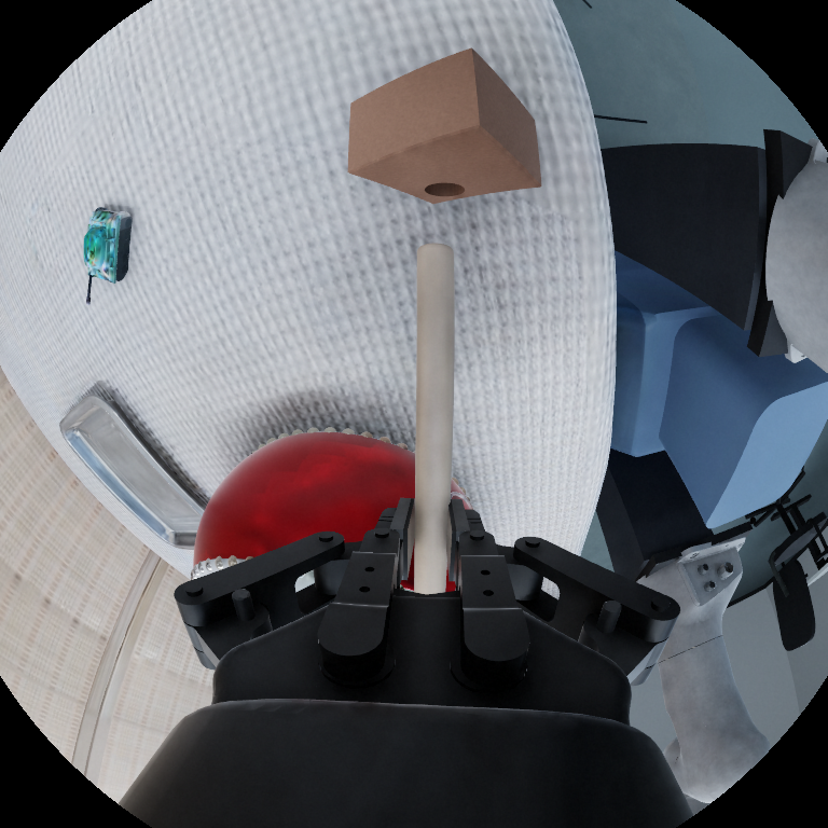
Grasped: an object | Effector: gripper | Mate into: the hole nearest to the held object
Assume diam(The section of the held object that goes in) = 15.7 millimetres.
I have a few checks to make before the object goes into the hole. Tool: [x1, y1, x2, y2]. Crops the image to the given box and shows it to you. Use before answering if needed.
[310, 160, 530, 380]
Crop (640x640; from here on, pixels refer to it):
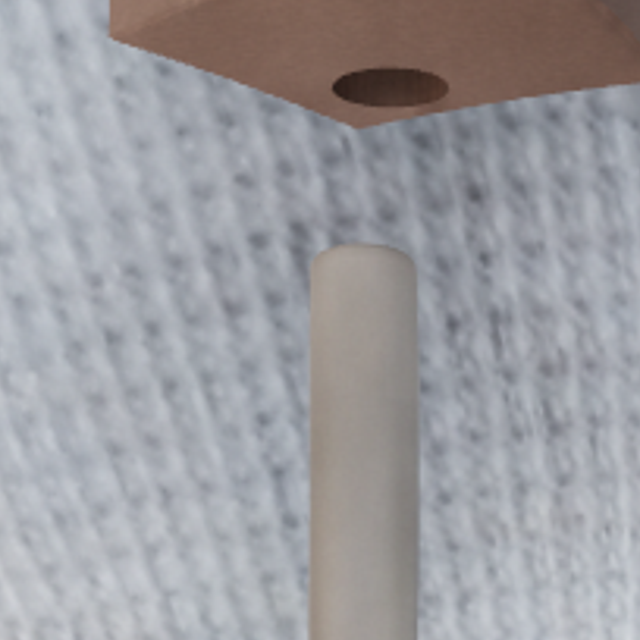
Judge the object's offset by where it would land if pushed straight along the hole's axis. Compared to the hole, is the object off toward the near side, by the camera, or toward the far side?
Toward the far side, 3.7 mm.
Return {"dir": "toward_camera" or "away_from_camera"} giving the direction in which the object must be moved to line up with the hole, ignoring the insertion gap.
{"dir": "toward_camera"}
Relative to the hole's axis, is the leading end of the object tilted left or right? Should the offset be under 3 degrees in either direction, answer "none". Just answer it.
none
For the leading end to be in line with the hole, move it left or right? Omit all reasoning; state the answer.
Right
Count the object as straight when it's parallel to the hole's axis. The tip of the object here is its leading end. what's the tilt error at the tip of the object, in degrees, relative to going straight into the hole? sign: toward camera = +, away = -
-8°
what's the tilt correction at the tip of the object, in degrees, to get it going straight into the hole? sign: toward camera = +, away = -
+8°
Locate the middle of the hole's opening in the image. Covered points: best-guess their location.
[390, 88]
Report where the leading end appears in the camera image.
[363, 255]
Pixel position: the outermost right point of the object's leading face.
[415, 255]
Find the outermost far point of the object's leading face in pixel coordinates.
[364, 271]
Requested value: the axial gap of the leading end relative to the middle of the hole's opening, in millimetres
25.3
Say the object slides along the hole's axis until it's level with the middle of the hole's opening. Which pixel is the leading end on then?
[360, 97]
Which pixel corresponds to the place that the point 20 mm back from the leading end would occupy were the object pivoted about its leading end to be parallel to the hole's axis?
[364, 389]
